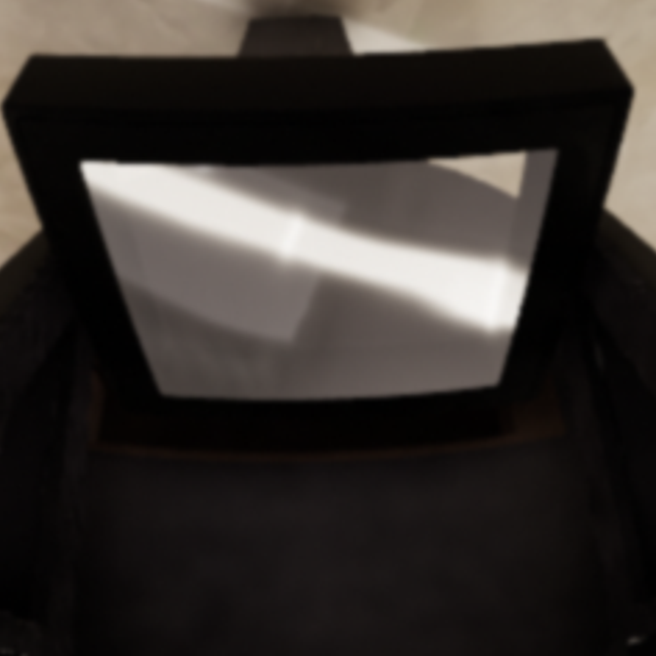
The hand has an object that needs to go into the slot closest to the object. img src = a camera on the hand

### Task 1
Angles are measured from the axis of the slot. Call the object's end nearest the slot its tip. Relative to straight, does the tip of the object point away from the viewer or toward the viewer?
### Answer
toward

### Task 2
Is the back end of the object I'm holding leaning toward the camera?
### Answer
No.

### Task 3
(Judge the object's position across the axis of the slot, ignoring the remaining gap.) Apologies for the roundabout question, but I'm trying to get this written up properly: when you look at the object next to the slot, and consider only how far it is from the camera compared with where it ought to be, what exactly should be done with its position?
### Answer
Move it closer to the camera

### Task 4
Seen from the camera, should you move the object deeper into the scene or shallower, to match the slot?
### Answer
Shallower

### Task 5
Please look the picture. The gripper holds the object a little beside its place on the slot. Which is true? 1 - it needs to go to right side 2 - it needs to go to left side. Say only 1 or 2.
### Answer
2

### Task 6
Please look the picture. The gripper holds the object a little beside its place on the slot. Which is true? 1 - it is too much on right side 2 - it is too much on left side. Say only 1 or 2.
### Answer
1

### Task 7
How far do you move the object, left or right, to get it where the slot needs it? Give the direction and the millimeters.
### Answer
6.7 mm left
